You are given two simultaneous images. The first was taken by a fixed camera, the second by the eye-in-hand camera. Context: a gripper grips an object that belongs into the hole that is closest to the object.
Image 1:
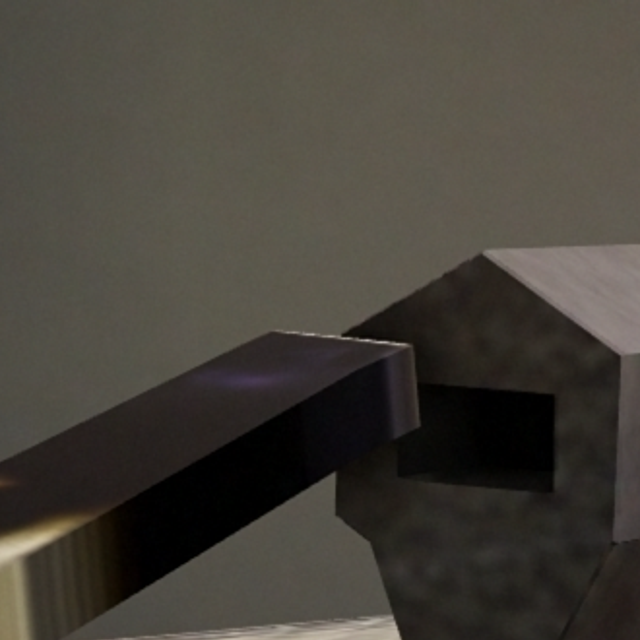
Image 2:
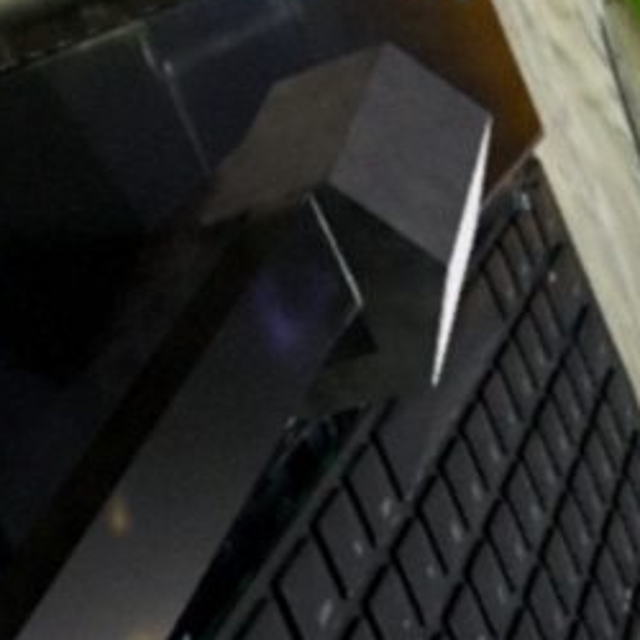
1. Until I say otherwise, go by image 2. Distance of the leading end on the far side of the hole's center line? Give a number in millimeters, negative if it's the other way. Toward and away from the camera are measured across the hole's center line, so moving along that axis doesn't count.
-11.7

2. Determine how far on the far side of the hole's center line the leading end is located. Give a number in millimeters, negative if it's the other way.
-11.7

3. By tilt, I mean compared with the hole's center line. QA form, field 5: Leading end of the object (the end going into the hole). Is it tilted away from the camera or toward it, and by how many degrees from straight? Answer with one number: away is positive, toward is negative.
-9°

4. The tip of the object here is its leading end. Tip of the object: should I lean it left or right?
Left.

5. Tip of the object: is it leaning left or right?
Right.
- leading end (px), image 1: (347, 376)
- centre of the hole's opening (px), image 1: (474, 436)
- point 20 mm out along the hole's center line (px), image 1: (379, 449)
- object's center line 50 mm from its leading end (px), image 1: (89, 512)
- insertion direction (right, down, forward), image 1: [0.45, -0.14, 0.88]
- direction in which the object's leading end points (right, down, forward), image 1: [0.42, -0.33, 0.85]
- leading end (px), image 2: (309, 254)
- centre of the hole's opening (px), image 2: (317, 306)
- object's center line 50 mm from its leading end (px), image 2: (142, 523)
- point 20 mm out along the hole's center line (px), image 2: (286, 391)
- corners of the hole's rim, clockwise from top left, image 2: (253, 260), (322, 237), (381, 352), (313, 372)
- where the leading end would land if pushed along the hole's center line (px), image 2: (321, 225)
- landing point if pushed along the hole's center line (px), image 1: (383, 373)

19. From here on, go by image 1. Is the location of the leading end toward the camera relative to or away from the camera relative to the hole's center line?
away

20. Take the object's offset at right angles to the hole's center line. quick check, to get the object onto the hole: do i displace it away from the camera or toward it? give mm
toward the camera, 9.7 mm

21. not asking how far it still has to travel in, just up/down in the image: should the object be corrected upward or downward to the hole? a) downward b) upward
a

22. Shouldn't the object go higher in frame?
No

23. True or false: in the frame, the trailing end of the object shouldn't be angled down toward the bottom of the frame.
True

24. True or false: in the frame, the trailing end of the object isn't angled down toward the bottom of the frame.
False
